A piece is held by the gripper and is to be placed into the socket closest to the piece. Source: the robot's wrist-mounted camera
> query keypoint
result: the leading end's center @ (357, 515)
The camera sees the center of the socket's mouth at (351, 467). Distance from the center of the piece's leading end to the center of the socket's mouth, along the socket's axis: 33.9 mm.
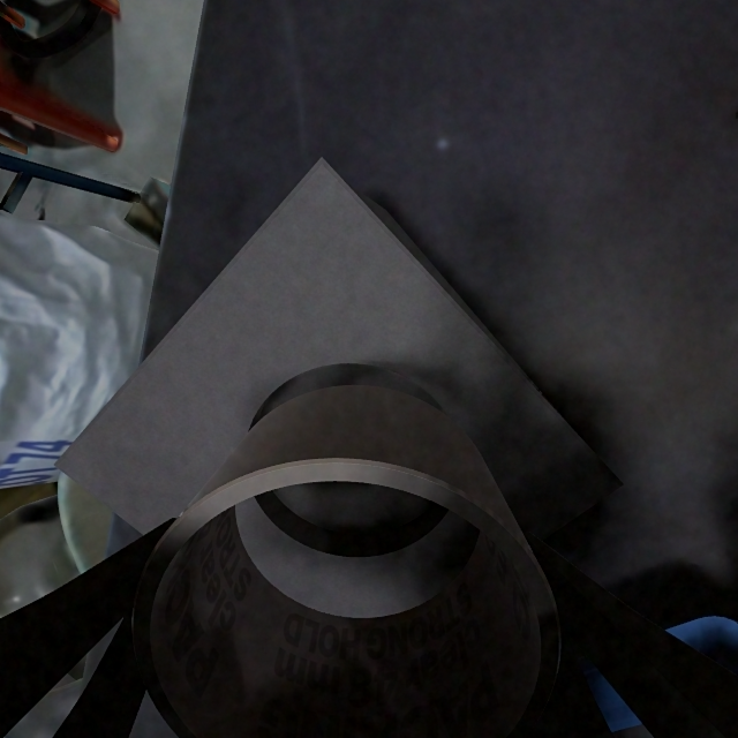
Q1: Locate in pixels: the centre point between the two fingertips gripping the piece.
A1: (351, 543)
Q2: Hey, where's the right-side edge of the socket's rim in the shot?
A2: (459, 484)
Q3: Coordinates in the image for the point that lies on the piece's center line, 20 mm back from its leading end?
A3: (353, 559)
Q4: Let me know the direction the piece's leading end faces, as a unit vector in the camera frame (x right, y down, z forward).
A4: [0.03, -0.23, 0.97]
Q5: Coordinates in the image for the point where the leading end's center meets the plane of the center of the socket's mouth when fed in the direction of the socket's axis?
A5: (364, 460)
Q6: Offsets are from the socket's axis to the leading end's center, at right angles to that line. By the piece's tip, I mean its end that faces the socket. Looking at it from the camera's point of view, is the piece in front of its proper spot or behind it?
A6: front
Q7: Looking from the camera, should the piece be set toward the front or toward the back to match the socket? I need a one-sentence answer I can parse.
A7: It should be set toward the back.
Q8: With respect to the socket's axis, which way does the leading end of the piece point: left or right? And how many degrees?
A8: 1° left
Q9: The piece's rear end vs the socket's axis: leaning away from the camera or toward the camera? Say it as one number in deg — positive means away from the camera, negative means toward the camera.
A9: -4
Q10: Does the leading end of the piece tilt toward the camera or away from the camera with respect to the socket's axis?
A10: away
